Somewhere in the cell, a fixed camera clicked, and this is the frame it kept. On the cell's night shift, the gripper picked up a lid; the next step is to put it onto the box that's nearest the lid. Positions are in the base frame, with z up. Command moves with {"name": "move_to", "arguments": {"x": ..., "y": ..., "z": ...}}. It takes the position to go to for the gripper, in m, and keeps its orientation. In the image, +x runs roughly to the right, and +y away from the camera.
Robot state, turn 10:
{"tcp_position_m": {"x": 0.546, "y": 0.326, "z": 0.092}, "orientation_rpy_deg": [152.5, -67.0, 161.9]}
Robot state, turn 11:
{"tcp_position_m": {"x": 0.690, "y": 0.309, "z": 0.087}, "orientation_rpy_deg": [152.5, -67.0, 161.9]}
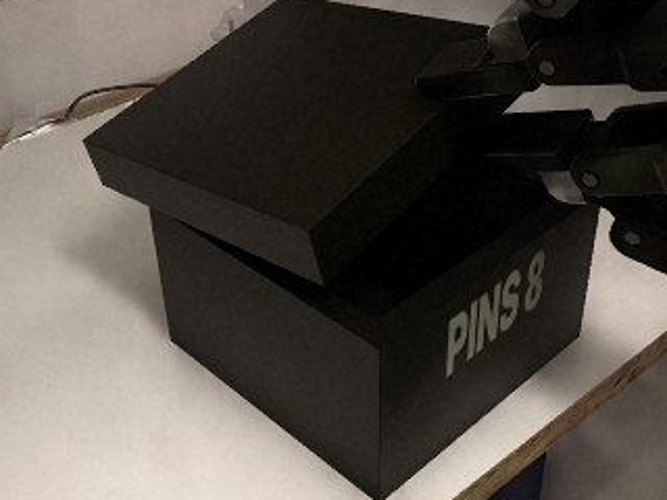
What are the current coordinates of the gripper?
{"x": 0.690, "y": 0.309, "z": 0.087}

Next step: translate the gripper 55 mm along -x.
{"name": "move_to", "arguments": {"x": 0.635, "y": 0.309, "z": 0.087}}
